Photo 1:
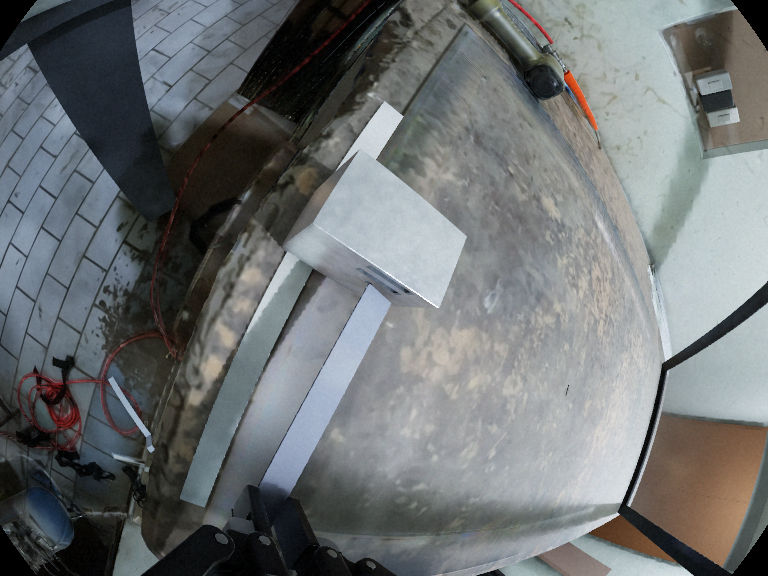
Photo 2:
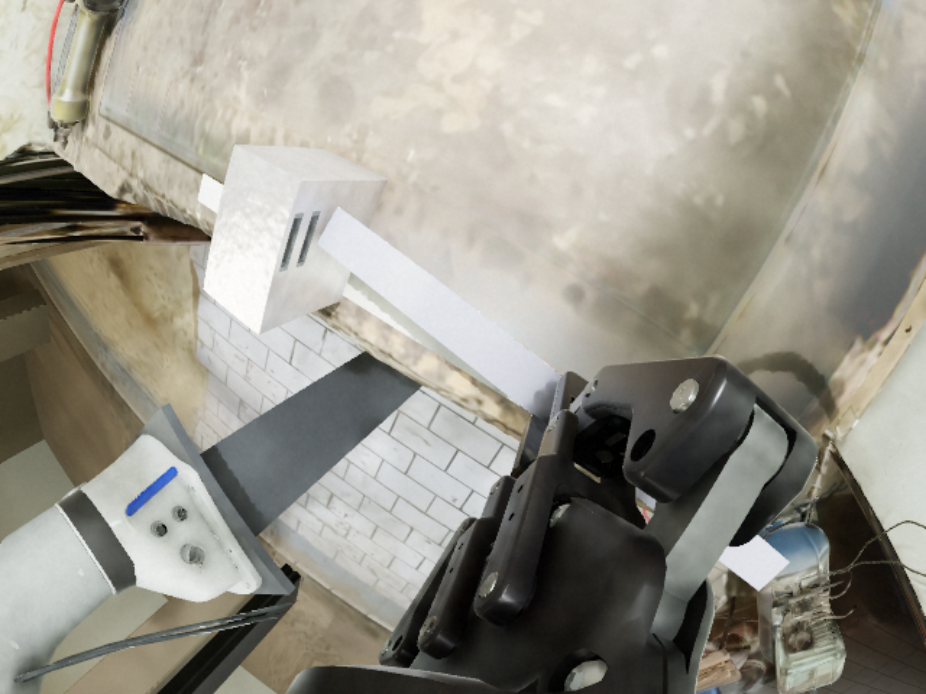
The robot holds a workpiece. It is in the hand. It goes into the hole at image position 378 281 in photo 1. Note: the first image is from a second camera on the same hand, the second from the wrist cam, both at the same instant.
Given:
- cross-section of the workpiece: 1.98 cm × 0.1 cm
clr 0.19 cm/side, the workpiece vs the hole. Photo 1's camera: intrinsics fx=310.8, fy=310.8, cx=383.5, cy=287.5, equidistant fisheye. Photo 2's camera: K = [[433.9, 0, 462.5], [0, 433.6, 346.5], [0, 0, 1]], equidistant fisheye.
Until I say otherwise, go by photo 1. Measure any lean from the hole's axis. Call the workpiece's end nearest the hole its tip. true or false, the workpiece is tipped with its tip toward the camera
false

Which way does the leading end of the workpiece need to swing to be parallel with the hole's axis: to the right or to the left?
Left

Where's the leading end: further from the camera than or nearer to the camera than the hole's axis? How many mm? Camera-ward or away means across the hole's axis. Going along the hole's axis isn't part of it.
Further, 10 mm

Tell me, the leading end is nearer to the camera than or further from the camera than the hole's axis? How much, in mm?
Further, 10 mm

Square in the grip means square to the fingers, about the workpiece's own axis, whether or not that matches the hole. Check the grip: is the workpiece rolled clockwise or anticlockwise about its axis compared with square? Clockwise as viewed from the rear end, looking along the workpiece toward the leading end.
Clockwise

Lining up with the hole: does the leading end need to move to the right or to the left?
Left

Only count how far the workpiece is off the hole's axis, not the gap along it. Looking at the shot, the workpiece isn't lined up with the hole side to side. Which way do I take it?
Left

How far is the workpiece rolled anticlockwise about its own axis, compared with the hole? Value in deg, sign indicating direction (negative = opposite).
-12

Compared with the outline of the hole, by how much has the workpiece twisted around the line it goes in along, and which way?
Clockwise, 12°.

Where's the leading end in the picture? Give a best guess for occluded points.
[380, 293]

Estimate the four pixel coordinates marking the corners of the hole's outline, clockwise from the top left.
[358, 270], [363, 269], [398, 292], [393, 293]

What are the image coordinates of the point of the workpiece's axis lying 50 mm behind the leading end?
[336, 375]

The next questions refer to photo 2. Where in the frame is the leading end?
[327, 225]

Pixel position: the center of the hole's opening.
[307, 239]

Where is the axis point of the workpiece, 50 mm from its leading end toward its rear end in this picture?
[408, 288]

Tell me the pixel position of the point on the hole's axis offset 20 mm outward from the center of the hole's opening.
[340, 259]

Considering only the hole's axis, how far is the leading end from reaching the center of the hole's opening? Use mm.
3 mm

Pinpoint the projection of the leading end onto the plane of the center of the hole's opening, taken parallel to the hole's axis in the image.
[323, 223]

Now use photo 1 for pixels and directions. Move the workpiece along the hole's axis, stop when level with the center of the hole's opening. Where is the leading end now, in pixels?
[382, 289]

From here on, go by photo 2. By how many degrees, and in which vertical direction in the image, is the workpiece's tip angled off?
6° up

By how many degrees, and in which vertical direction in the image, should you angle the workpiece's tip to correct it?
6° down
